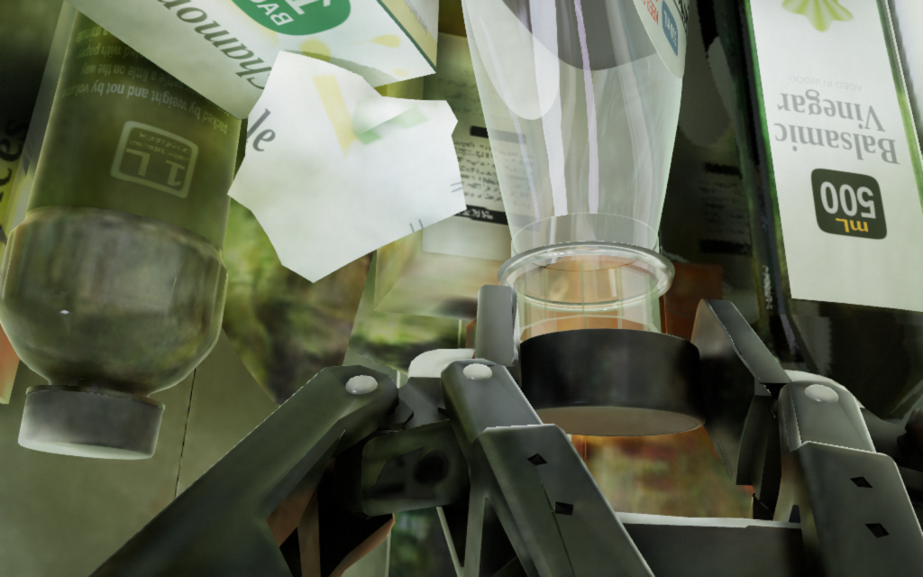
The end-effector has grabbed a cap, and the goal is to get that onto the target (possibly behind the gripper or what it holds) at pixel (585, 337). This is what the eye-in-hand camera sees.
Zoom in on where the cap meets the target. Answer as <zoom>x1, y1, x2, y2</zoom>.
<zoom>400, 187, 790, 577</zoom>
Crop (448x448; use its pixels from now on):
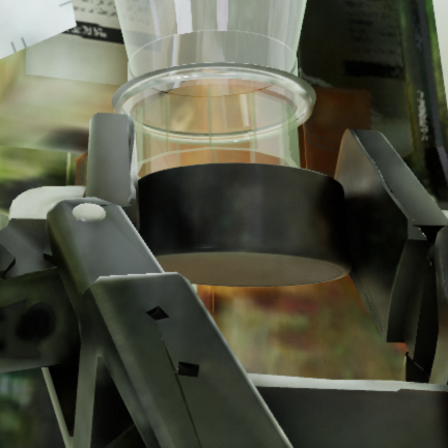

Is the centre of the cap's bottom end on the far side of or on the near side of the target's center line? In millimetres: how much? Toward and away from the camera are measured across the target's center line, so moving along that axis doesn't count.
Near side, 11 mm

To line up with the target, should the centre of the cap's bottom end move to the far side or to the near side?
Far side

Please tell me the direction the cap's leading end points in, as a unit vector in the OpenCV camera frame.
[0.04, -0.95, 0.31]

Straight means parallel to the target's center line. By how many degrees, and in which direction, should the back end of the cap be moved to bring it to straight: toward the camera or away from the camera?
1.7°, toward the camera

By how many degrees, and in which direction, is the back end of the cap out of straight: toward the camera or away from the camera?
1.7°, away from the camera

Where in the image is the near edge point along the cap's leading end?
(236, 161)

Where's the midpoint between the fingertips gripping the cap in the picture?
(230, 167)

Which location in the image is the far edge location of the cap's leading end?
(235, 211)

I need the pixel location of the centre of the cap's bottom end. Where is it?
(235, 189)

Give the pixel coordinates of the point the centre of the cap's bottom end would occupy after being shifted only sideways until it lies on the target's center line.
(214, 204)

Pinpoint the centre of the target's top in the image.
(213, 173)

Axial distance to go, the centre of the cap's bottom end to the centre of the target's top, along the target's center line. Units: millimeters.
6 mm

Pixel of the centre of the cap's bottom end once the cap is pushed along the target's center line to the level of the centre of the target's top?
(234, 156)

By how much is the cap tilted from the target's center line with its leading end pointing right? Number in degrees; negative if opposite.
0.6
